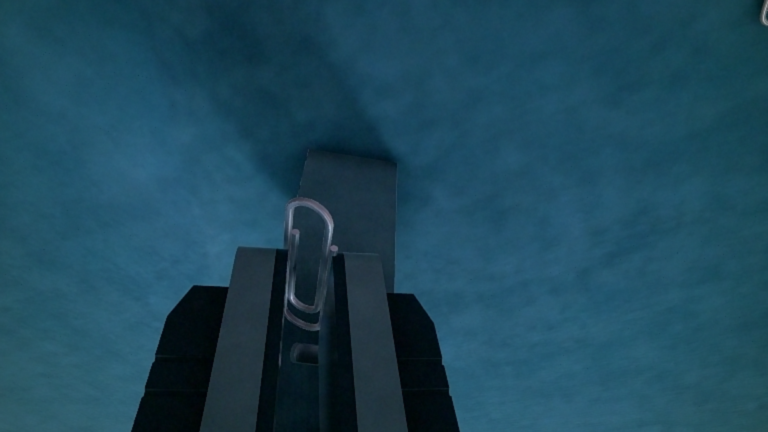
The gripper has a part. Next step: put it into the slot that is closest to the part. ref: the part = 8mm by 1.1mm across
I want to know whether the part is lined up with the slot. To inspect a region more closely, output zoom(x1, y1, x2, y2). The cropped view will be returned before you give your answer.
zoom(180, 190, 400, 410)
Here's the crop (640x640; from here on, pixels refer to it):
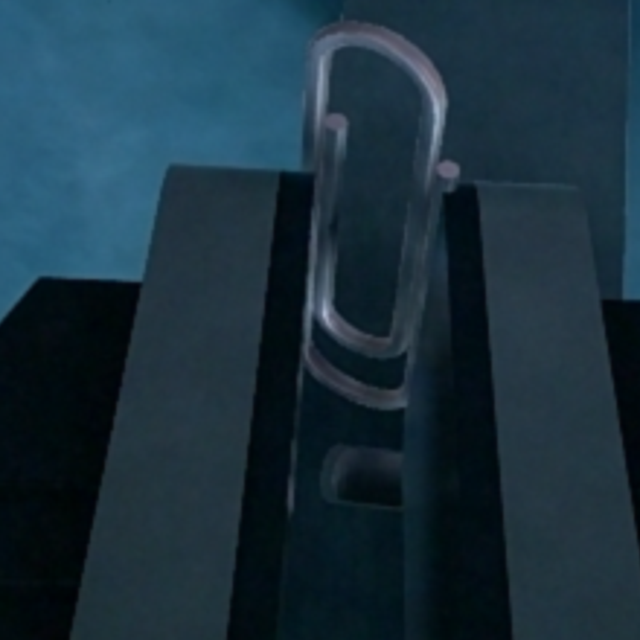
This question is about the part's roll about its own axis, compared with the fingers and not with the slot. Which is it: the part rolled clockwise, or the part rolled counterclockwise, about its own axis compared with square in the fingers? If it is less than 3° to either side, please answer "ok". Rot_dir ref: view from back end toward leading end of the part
clockwise
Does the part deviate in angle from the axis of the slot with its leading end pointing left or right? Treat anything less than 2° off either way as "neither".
neither
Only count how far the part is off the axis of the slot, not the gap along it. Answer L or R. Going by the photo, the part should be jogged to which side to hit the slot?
R
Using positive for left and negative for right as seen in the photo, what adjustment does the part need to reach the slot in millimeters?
-4.5 mm
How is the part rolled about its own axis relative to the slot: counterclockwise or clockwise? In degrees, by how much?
19.7° clockwise
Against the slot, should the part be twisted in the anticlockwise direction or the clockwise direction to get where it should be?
anticlockwise
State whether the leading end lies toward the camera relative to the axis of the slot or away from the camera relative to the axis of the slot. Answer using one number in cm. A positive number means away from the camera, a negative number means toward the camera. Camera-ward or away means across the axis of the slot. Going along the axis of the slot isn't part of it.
-0.03
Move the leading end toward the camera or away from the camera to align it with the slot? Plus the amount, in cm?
0.03 cm away
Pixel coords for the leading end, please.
(353, 395)
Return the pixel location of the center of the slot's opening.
(418, 482)
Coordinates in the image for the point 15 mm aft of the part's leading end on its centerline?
(370, 228)
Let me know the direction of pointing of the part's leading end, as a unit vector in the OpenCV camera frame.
[-0.17, 0.71, 0.68]
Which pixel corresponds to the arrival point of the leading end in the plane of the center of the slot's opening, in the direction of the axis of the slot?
(344, 479)
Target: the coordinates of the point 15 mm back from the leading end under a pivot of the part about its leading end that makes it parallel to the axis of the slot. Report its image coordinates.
(370, 231)
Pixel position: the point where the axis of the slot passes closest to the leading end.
(432, 399)
